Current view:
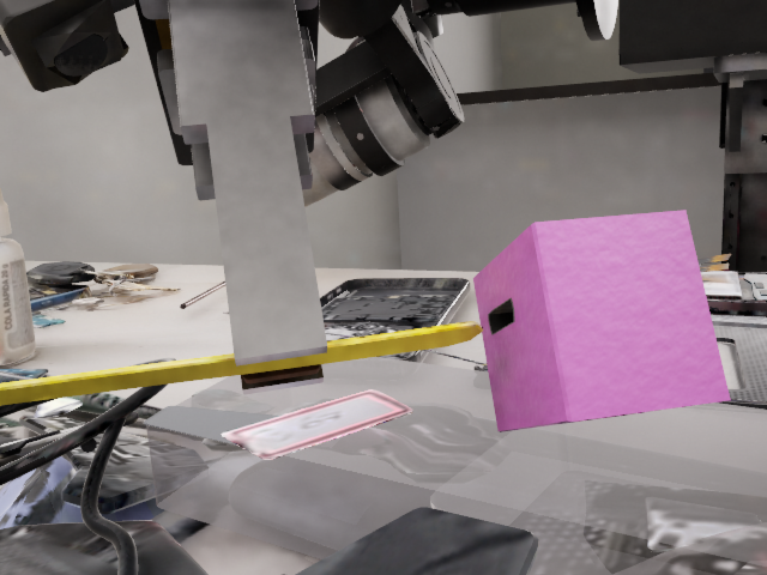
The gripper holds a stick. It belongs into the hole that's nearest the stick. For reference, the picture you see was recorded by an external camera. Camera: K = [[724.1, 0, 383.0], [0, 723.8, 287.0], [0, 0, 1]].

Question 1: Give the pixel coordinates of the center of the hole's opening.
[500, 317]
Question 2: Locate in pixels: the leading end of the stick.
[481, 330]
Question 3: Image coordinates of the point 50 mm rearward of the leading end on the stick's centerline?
[226, 362]
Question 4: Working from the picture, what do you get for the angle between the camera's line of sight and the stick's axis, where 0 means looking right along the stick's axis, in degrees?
73°
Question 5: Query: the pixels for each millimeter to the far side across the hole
1.6
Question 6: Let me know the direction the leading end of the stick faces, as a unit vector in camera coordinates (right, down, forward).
[0.98, -0.11, 0.17]
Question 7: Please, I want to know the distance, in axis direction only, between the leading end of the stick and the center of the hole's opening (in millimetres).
4.4 mm
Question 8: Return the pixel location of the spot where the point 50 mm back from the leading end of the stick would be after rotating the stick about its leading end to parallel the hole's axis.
[226, 358]
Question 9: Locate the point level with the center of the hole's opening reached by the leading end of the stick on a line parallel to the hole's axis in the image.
[503, 328]
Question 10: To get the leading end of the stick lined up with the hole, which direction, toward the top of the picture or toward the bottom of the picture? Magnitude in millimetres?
Up, 2.3 mm
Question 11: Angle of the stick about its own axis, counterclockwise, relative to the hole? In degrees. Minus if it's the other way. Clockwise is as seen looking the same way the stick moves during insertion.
+8
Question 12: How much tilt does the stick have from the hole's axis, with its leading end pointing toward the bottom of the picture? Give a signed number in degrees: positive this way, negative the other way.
-1
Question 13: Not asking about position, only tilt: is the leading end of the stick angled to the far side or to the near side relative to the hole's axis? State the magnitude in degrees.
0°
